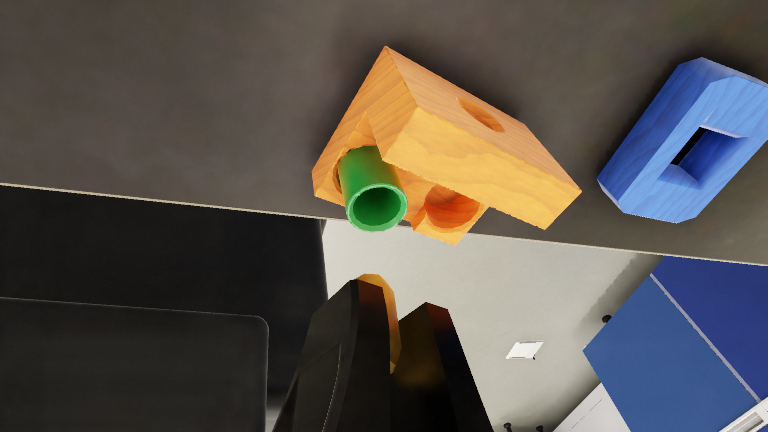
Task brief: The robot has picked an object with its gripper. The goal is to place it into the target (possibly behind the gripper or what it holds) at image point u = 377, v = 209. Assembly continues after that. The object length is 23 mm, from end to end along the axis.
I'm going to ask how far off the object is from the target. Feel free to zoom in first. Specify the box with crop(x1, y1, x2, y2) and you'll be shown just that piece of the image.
crop(270, 160, 450, 340)
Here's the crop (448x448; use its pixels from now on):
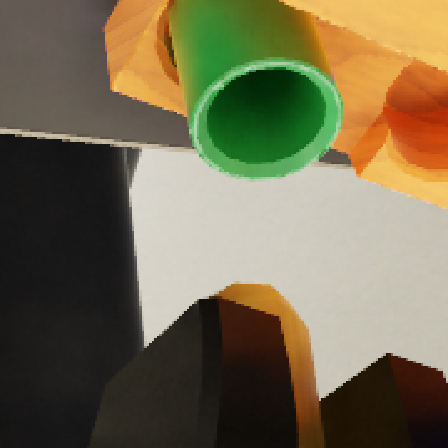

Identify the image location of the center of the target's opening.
(268, 123)

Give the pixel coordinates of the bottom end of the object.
(245, 308)

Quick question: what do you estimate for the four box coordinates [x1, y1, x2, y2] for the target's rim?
[201, 69, 333, 174]

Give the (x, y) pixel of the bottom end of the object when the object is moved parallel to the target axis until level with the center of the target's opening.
(210, 145)

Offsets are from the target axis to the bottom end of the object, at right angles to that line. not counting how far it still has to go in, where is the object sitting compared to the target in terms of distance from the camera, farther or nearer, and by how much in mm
farther, 1.1 mm
